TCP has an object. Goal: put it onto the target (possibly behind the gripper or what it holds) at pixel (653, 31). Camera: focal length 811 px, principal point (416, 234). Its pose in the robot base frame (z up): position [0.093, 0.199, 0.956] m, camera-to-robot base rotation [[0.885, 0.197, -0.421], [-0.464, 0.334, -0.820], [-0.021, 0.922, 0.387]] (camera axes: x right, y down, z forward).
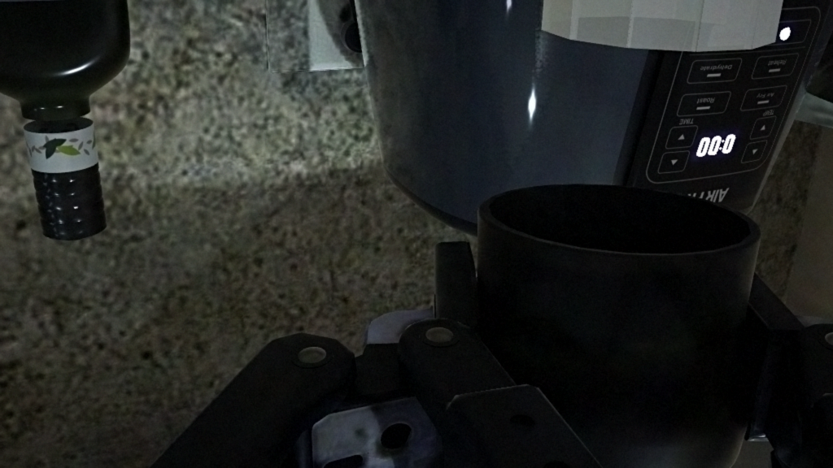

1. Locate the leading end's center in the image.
(615, 213)

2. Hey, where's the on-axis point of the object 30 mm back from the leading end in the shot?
(600, 372)

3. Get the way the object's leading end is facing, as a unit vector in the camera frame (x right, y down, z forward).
[0.02, -0.96, -0.29]

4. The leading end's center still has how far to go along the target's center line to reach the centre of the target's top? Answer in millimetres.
27.0 mm

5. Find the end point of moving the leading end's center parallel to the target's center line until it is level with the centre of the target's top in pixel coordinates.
(635, 53)

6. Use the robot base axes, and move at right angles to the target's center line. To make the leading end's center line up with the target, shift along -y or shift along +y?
-y

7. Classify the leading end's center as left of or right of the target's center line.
left

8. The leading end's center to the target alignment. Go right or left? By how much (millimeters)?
right, 2.4 mm

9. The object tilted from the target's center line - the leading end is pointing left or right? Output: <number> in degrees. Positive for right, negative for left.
-1.7

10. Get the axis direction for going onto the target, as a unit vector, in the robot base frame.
[0.00, 0.00, -1.00]

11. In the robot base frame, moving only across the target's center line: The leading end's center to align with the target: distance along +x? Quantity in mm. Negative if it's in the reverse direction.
-2.9

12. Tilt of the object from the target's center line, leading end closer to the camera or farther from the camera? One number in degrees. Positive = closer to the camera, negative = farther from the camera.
-5.5

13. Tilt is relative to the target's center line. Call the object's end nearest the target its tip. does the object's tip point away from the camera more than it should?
yes

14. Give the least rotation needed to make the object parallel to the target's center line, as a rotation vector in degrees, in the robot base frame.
[5, -3, 0]

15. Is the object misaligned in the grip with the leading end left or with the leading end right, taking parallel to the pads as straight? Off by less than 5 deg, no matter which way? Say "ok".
ok

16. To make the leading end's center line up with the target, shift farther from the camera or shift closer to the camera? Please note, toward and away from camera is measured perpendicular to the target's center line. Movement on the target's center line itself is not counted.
farther

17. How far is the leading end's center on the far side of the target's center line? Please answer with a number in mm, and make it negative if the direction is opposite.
-25.2
